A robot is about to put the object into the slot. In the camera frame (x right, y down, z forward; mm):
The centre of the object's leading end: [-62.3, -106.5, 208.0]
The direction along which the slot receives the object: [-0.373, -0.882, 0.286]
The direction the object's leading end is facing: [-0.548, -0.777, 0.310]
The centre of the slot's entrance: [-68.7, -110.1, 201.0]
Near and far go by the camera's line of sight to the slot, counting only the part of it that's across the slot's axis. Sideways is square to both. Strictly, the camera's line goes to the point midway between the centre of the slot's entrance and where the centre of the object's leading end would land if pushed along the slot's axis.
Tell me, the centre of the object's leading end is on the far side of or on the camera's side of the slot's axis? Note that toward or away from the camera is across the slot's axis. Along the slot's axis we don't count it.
Far side
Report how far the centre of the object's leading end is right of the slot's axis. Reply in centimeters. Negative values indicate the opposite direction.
+0.5
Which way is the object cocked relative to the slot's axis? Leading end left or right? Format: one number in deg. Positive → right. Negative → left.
-11
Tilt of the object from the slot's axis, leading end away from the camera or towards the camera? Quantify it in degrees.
Away, 3°
